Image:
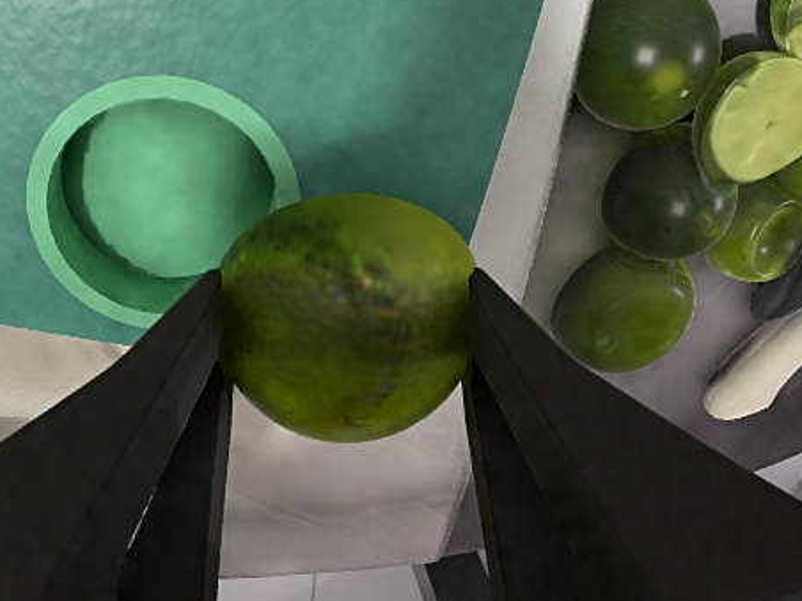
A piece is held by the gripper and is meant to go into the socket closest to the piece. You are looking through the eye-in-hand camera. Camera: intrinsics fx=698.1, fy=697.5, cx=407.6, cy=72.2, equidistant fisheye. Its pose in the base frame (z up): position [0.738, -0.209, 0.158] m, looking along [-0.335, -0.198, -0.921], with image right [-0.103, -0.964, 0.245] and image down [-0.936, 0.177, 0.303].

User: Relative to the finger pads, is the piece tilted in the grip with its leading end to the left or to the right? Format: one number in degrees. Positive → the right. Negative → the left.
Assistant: -2.3

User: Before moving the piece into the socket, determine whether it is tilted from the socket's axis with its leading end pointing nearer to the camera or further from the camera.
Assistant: nearer

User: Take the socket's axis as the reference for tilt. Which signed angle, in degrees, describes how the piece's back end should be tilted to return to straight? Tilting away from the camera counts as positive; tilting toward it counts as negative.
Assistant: -5.8°

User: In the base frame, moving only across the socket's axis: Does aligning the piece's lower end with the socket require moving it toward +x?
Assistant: yes

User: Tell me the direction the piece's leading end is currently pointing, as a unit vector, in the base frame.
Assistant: [0.08, -0.14, -0.99]

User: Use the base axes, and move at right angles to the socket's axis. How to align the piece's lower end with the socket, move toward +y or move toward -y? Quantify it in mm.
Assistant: +y, 30.2 mm

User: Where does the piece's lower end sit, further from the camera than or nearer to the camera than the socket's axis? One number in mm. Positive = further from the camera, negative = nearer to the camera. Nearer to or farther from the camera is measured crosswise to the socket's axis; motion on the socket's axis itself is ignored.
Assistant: 5.9

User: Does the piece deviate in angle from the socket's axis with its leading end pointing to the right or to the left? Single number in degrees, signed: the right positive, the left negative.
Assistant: 7.2

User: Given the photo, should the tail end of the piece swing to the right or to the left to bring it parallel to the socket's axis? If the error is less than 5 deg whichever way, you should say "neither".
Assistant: right

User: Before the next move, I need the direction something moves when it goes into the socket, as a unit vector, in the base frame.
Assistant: [0.00, 0.00, -1.00]

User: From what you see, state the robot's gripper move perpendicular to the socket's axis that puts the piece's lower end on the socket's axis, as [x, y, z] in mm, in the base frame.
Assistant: [10.3, 30.2, 0.0]
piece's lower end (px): (346, 306)
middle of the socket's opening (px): (161, 215)
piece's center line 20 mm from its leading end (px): (353, 397)
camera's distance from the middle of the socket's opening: 13.5 cm
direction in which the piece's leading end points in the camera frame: [-0.12, -0.40, 0.91]

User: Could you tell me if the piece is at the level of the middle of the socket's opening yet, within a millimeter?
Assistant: no
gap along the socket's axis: 24.7 mm
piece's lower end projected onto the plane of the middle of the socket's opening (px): (325, 232)
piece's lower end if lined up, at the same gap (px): (152, 290)
